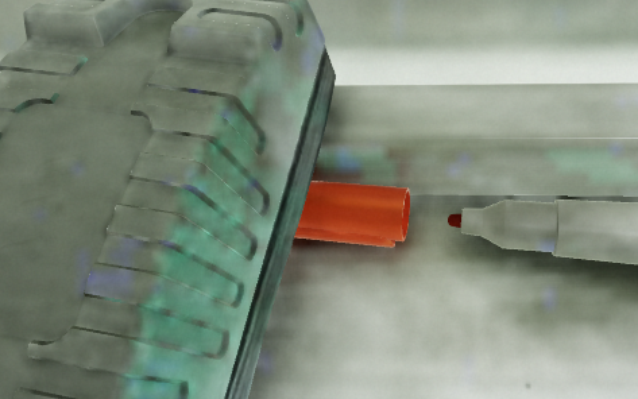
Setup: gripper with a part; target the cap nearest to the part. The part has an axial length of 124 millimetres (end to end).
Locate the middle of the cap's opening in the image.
[406, 214]
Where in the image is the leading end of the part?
[447, 219]
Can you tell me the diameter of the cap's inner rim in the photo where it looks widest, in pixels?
47 px
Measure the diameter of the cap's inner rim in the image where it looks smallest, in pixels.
6 px
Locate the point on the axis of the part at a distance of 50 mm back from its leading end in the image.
[628, 233]
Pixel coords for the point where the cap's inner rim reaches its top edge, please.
[408, 190]
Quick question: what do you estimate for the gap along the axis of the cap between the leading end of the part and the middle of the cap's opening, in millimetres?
12.6 mm
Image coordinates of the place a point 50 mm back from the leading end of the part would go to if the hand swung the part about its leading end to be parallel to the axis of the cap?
[627, 237]
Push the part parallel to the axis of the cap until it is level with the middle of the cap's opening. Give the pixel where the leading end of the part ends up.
[405, 215]
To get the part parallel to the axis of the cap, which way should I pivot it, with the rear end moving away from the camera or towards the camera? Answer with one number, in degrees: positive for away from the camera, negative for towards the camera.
0
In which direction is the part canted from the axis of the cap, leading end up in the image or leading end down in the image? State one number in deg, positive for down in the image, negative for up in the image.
+1
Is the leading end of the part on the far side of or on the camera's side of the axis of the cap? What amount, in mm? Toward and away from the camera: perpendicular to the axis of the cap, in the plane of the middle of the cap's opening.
Hard to tell from this view: probably between 13.0 mm to the camera's side and 1.0 mm to the far side. I'd look again from closer, or from another side.
